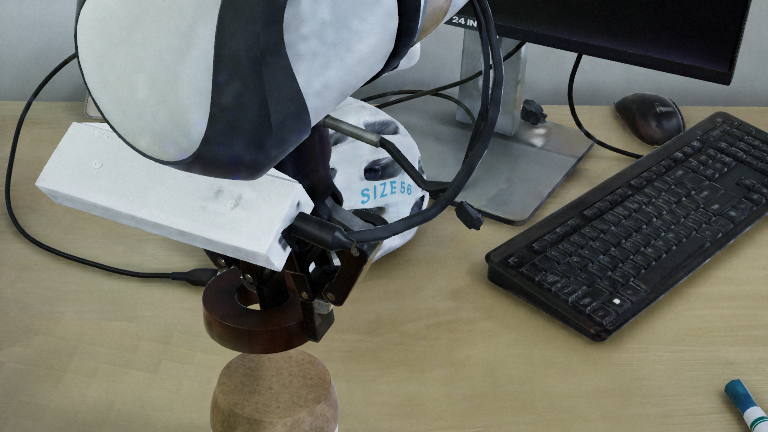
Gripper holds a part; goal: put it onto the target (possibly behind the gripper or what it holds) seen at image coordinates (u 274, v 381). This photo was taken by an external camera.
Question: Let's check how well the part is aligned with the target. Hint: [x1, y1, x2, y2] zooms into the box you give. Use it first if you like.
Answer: [130, 192, 370, 432]
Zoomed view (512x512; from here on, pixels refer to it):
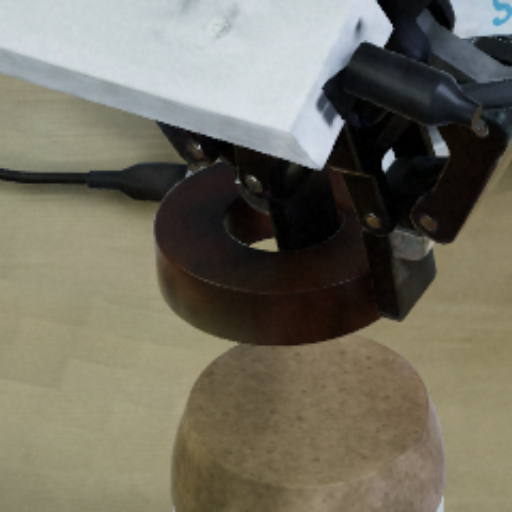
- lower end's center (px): (286, 270)
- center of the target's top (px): (309, 404)
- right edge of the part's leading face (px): (415, 266)
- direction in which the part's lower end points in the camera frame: [-0.02, 0.87, 0.49]
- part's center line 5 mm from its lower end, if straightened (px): (286, 257)

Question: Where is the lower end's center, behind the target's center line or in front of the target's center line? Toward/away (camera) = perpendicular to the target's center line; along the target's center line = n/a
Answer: in front

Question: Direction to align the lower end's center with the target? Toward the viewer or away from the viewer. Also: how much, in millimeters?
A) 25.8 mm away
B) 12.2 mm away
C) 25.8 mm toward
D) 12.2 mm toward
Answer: B

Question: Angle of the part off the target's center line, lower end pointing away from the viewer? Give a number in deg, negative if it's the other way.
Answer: -4
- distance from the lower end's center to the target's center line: 13.8 mm
